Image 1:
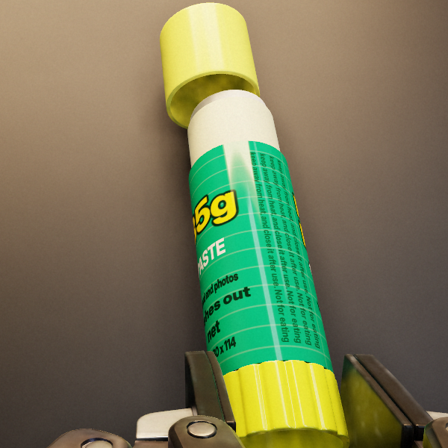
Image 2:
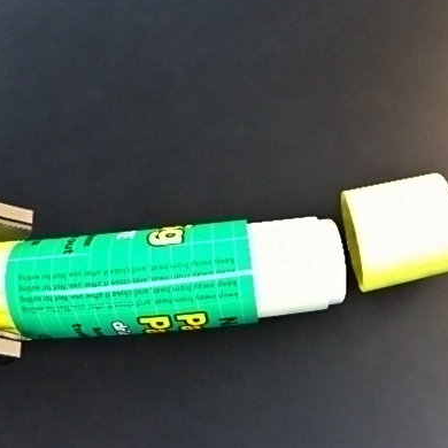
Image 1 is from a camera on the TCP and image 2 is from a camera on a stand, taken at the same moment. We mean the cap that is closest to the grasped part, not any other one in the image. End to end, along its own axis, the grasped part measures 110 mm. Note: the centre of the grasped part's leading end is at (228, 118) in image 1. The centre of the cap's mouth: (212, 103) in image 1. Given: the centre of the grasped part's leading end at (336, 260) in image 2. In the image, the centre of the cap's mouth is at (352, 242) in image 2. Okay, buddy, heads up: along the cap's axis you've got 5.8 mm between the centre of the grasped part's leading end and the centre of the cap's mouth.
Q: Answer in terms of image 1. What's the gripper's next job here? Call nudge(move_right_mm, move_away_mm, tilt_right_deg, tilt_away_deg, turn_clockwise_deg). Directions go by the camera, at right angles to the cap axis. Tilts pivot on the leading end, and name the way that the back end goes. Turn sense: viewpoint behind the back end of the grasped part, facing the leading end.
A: nudge(-4.1, -1.7, 0, 9, 0)
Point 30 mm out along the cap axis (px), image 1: (224, 181)
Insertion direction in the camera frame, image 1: [-0.05, -0.89, 0.46]
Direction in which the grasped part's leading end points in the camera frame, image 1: [-0.02, -0.81, 0.58]
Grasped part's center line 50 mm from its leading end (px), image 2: (164, 279)
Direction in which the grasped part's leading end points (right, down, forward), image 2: [0.99, -0.10, 0.12]
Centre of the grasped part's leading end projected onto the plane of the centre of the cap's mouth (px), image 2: (355, 256)
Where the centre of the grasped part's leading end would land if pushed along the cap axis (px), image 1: (226, 104)
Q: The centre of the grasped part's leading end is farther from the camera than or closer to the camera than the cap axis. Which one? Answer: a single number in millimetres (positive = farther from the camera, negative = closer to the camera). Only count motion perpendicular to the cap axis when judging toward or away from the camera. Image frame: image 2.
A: -0.8
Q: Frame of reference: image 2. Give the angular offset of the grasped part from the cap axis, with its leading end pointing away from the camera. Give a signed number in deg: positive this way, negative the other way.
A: 7
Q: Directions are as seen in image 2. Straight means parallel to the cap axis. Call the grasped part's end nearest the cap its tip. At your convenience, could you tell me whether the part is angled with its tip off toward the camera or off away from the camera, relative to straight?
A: Away
